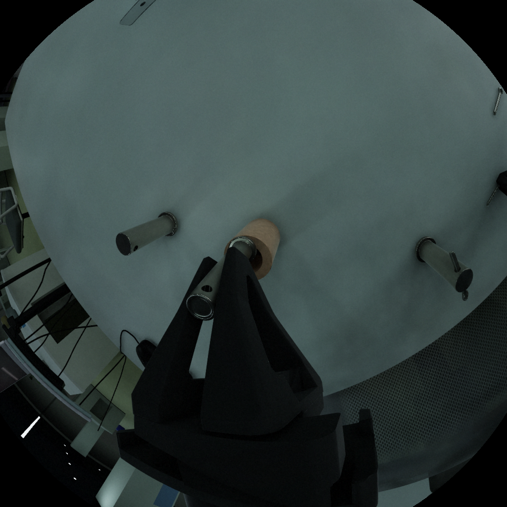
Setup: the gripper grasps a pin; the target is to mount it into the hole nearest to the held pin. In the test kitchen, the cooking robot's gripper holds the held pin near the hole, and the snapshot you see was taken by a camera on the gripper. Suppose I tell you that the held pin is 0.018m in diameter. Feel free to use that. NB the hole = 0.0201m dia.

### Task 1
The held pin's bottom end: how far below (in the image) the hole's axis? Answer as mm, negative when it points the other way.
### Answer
-7

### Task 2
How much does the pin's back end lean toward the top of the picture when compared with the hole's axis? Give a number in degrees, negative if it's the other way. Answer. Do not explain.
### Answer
-1

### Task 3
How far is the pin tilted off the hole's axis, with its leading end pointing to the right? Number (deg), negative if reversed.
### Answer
0
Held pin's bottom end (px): [243, 249]
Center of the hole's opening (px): [247, 259]
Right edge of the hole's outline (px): [262, 260]
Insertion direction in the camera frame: [0.22, -0.36, 0.91]
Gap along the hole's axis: 0 mm
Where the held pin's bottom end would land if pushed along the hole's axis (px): [243, 249]
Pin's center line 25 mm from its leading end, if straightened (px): [230, 265]
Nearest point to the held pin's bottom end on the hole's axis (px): [247, 259]
